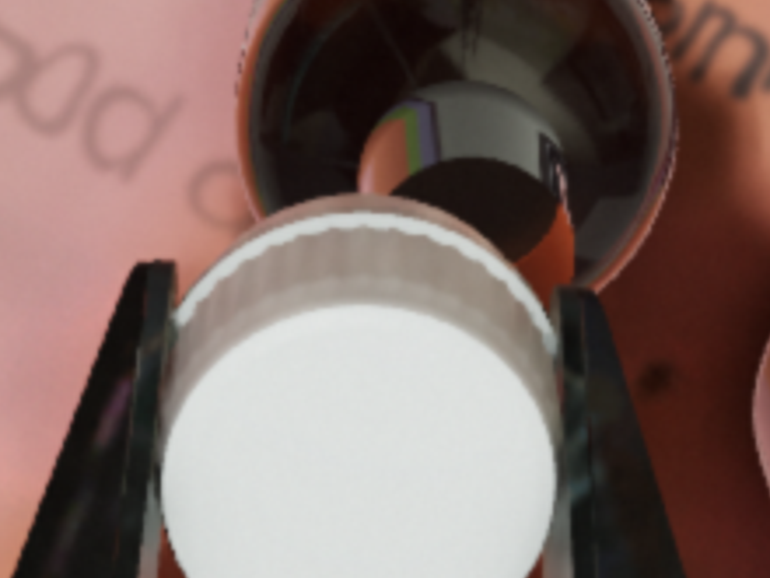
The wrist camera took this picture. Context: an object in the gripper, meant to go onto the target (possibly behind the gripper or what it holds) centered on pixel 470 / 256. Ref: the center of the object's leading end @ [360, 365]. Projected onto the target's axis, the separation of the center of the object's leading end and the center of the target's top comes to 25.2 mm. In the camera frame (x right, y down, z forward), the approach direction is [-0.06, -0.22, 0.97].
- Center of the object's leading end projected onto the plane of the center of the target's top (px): [363, 213]
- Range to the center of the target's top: 16.1 cm
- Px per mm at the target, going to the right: 14.6

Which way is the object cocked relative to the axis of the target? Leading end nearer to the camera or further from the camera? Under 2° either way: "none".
none

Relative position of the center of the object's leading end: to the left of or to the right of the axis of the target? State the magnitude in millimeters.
Left, 7.1 mm
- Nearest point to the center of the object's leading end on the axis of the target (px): [486, 415]
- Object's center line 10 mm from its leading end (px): [359, 443]

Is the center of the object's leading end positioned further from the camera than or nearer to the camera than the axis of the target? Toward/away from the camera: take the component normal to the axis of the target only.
Nearer
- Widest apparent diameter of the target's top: 210 px
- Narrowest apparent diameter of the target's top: 195 px
